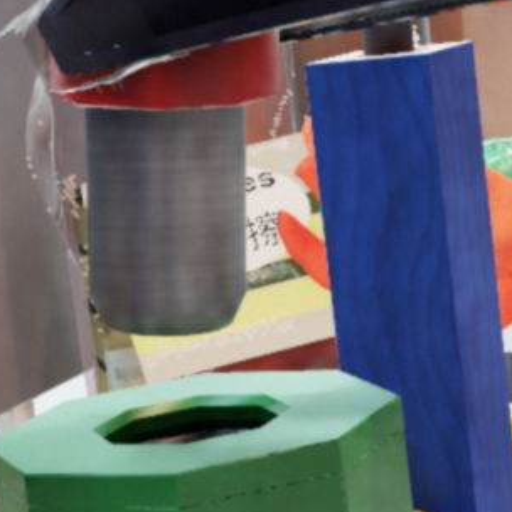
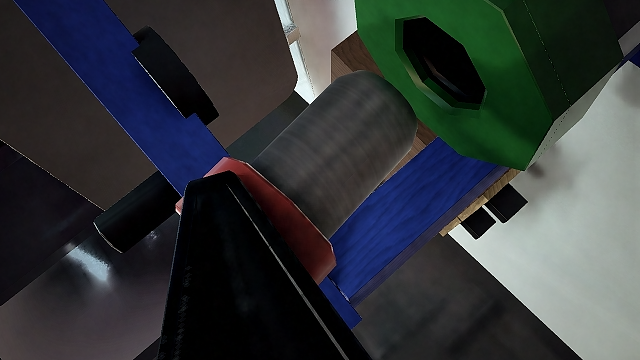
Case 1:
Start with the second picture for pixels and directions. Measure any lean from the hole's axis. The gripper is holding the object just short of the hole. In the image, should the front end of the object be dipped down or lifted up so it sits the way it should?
down
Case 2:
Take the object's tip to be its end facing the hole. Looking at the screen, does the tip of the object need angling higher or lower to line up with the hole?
Lower
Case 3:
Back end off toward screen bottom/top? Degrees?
Toward screen bottom, 6°
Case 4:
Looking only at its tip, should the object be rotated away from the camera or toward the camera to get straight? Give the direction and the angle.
Toward the camera, 3°
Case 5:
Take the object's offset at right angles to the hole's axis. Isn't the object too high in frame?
Yes
